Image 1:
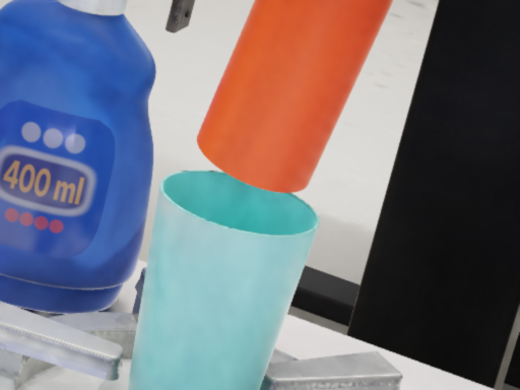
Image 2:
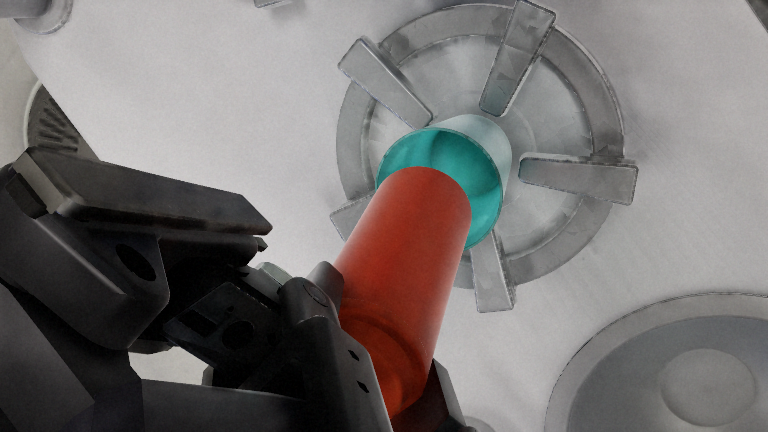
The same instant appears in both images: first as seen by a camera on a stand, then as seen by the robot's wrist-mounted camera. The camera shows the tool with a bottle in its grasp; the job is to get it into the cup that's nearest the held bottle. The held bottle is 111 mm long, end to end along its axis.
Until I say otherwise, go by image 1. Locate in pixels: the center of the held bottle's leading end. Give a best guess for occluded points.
x=252, y=160

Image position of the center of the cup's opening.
x=240, y=202

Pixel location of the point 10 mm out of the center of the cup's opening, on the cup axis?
x=248, y=170

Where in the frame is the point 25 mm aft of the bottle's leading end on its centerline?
x=285, y=85

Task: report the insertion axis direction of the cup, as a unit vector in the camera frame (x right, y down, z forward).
[-0.24, 0.91, 0.33]

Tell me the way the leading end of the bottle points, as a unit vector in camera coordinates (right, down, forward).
[-0.37, 0.83, 0.42]

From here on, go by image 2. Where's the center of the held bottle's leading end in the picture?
x=422, y=212

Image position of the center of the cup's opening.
x=436, y=192

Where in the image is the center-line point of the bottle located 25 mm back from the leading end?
x=407, y=247

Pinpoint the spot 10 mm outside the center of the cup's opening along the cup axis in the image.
x=430, y=200

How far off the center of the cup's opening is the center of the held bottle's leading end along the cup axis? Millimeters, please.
15 mm

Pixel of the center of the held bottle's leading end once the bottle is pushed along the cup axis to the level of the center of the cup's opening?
x=431, y=201

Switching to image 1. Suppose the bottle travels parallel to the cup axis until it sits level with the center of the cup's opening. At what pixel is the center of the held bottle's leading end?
x=240, y=206

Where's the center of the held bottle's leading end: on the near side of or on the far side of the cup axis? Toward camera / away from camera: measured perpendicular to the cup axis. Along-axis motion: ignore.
Near side

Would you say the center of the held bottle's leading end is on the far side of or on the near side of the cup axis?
Near side

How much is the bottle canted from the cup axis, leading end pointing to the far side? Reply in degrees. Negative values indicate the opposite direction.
6

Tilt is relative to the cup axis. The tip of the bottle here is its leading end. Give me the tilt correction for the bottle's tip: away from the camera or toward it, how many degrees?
Toward the camera, 6°

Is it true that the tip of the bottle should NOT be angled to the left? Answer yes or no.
yes

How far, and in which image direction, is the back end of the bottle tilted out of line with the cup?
9° to the right
